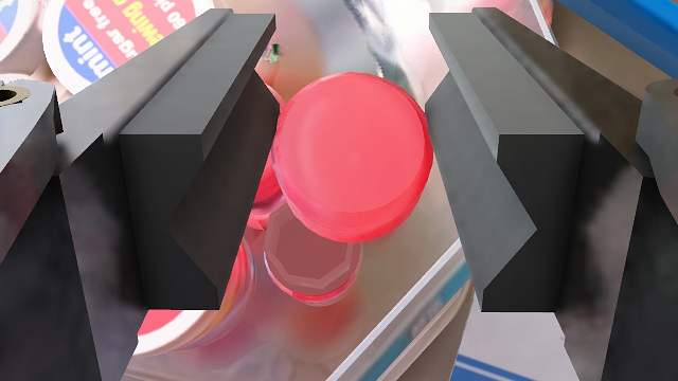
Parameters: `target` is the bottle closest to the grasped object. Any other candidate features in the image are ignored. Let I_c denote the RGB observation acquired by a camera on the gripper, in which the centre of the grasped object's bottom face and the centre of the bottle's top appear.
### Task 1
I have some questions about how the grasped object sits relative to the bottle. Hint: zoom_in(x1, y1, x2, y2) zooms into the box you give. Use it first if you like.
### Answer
zoom_in(170, 30, 500, 360)
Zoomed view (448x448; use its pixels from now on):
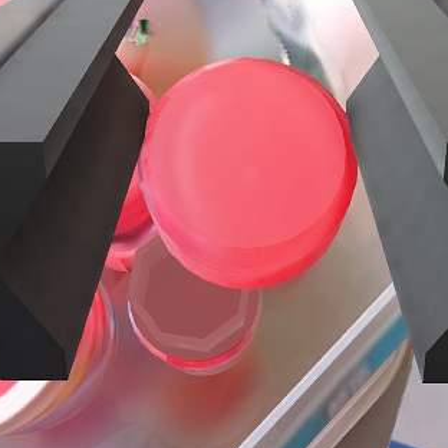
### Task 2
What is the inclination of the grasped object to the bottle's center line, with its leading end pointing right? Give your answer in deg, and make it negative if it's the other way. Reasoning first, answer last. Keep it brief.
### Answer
Leading end at [247, 193]
20 mm back along its center line: [247, 151]
If it were straight, that would be at [250, 157]
The difference has a component of 3.1 px left
At about 7.88 px/mm, that's 3.1 / 7.88 = 0.4 mm
Its top leans asin(0.4 / 20) = 1° that way, so its leading end points right
Answer: 1
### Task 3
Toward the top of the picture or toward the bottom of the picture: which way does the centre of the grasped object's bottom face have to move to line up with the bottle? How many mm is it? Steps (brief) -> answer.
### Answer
Leading end at [247, 193], bottle at [189, 283]
Gap along the axis ≈ 34.4 mm
Pushed straight on, it lands at [243, 235]
Its miss has a component of 48.3 px toward the top of the picture
Scale that way ≈ 5.32 px/mm
Offset = 48.3 / 5.32 = 9.1 mm
Answer: Down, 9.1 mm
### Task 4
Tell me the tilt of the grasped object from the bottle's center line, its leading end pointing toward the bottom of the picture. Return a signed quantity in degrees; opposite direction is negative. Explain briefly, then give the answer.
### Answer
Leading end at [247, 193]
20 mm back along its center line: [247, 151]
If it were straight, that would be at [250, 157]
The difference has a component of 6.6 px toward the top of the picture
At about 7.61 px/mm, that's 6.6 / 7.61 = 0.9 mm
Its top leans asin(0.9 / 20) = 3° that way, so its leading end points toward the bottom of the picture
Answer: 3
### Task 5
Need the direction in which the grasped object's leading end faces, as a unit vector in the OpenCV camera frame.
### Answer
[0.02, 0.24, 0.97]
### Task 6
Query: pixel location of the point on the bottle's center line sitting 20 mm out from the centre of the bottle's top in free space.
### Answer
[184, 268]
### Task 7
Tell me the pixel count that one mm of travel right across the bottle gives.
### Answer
5.4
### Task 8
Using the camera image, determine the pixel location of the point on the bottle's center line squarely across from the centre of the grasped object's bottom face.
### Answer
[179, 253]
